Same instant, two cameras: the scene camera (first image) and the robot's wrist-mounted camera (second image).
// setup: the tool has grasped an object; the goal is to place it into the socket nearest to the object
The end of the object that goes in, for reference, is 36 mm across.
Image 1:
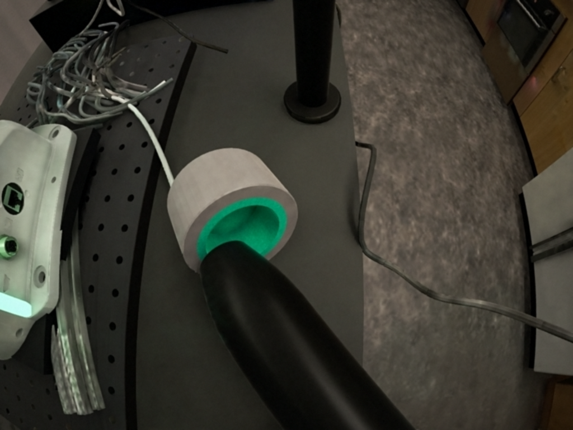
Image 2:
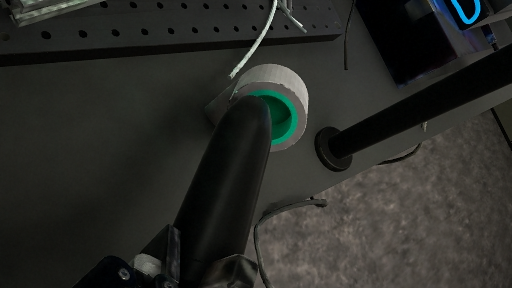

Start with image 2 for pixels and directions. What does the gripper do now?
Tilt the object's rear end 10° nearer to the camera, pivoting on its leading end. Move the object 11.3 mm to the right and 7.2 mm further from the camera. Then slide it straight in.
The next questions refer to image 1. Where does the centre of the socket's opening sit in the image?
x=243, y=237
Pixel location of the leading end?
x=222, y=257
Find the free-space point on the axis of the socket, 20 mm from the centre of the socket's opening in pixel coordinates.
x=262, y=268
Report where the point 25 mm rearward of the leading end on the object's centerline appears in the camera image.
x=250, y=300
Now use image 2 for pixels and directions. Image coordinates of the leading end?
x=252, y=108
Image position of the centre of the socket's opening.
x=266, y=118
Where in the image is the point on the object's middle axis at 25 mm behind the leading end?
x=245, y=130
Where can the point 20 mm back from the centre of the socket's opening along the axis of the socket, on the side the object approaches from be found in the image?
x=262, y=132
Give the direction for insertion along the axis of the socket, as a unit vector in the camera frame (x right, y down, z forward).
[0.14, -0.53, 0.83]
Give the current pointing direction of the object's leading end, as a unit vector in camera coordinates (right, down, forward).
[0.20, -0.66, 0.73]
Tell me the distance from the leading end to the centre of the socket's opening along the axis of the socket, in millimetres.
4.0
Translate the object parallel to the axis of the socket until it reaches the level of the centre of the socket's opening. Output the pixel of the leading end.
x=253, y=105
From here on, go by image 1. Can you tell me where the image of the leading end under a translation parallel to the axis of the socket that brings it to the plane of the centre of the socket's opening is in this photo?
x=219, y=251
